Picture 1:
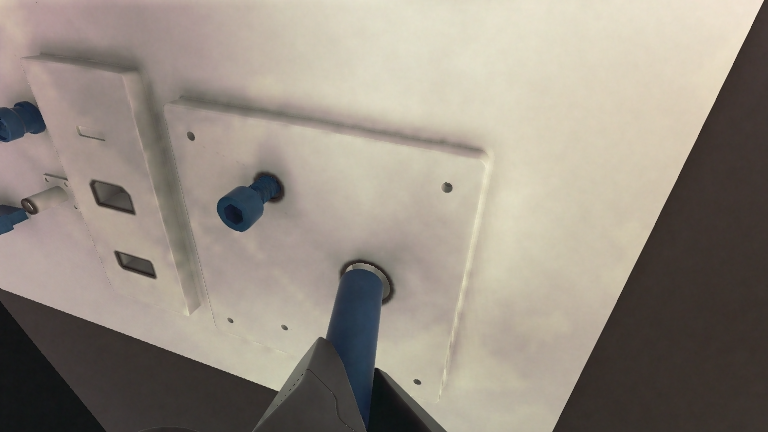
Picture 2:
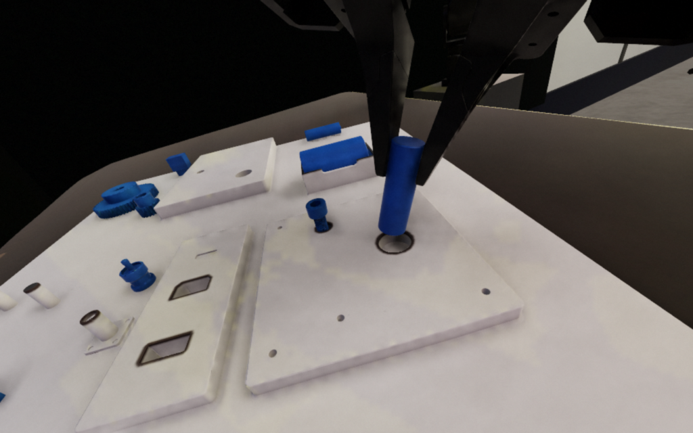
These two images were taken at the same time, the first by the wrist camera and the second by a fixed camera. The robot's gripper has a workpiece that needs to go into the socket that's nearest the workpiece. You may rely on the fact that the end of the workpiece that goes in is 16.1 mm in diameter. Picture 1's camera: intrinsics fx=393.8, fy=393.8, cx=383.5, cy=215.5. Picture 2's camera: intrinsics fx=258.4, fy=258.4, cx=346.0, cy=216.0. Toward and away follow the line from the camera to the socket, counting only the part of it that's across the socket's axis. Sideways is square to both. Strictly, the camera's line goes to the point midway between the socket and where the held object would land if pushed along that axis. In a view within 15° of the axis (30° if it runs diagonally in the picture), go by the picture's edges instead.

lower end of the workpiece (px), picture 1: (361, 285)
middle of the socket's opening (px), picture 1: (366, 283)
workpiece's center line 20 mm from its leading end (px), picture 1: (353, 330)
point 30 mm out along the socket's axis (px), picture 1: (330, 344)
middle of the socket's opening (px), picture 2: (394, 241)
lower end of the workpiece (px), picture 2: (391, 227)
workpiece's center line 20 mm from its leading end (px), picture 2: (397, 196)
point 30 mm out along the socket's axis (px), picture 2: (388, 195)
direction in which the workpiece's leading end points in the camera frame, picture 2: [-0.06, 0.82, 0.57]
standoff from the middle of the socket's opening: 6 mm
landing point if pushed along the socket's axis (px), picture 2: (392, 236)
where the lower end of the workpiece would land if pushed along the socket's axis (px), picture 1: (367, 274)
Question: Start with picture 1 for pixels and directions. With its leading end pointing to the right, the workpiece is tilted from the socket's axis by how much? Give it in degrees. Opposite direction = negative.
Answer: -14
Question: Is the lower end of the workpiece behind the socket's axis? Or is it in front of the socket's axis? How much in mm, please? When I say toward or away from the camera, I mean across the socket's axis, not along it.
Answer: in front, 4 mm
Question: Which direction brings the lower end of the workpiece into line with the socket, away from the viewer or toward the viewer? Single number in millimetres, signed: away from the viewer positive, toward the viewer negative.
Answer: 4
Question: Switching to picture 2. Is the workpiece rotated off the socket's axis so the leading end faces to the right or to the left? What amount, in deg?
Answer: left, 15°
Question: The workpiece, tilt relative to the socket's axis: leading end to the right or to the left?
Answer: left
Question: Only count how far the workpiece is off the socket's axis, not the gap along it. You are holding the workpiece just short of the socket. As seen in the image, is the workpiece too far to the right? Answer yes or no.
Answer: No
